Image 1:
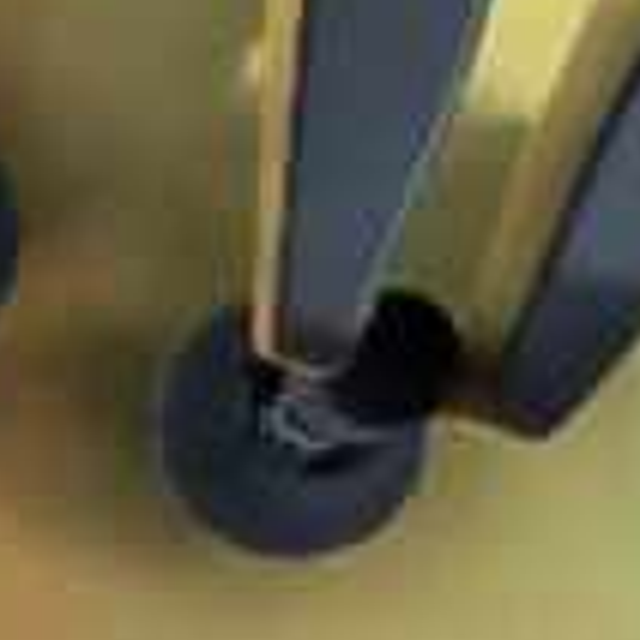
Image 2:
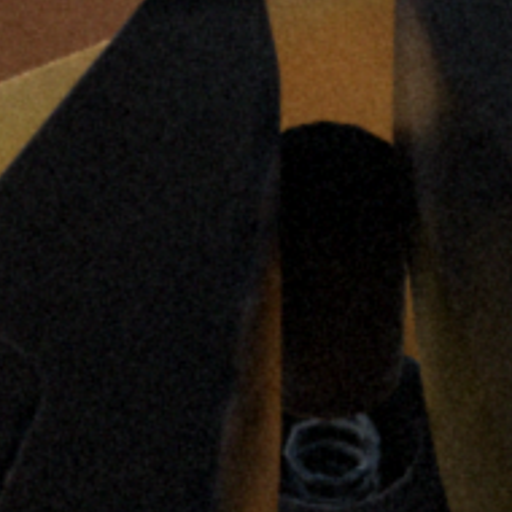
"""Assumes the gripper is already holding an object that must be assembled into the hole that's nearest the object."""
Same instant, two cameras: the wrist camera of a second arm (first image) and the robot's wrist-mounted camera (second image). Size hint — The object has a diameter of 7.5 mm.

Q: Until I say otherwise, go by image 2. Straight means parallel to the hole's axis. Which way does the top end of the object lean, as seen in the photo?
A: Right
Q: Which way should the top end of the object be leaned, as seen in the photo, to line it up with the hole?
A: Left
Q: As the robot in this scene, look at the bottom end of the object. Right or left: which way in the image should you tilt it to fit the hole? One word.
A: right
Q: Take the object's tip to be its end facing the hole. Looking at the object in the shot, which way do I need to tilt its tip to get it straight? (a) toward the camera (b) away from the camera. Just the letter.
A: b
